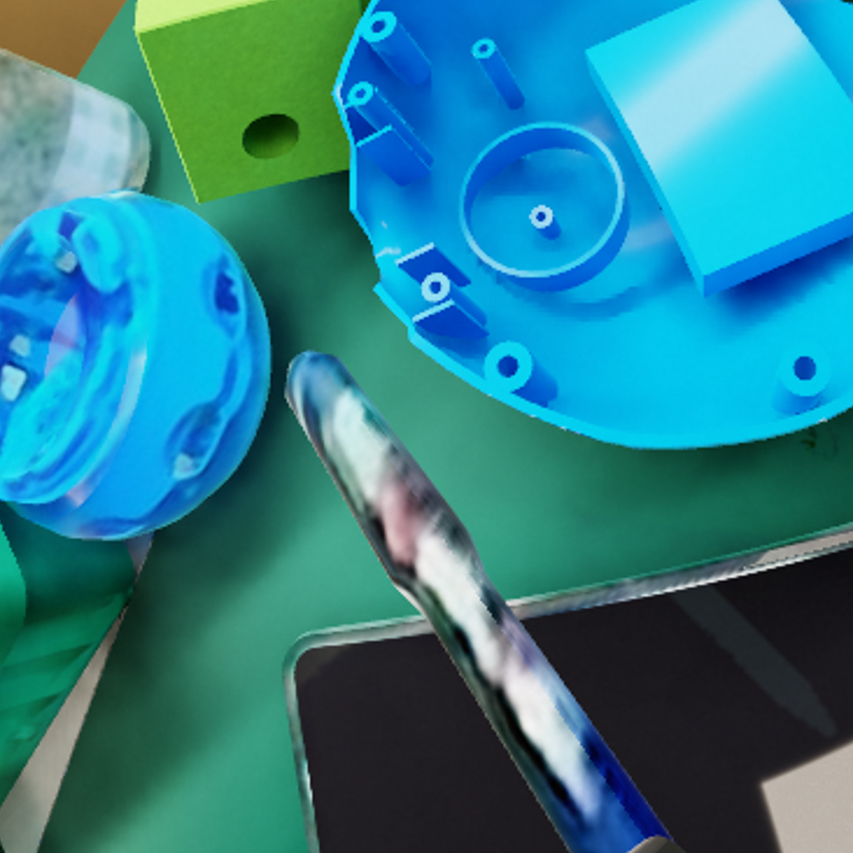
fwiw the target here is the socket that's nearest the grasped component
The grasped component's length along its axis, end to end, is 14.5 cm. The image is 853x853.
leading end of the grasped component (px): [302, 363]
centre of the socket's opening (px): [271, 137]
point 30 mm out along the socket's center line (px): [285, 211]
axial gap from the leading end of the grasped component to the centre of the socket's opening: 74.4 mm
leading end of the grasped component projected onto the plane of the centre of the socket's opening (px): [261, 135]
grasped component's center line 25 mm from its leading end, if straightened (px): [323, 480]

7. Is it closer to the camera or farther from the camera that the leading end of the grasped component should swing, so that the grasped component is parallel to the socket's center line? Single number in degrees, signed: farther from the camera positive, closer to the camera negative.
-14

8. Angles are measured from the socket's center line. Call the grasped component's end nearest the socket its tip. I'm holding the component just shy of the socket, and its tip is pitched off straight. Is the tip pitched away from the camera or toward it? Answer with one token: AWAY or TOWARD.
AWAY

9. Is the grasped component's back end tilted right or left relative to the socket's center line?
right

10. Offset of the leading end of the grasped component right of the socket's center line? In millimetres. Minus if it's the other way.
-2.3

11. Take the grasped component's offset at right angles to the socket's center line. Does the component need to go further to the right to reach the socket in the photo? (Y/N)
Y
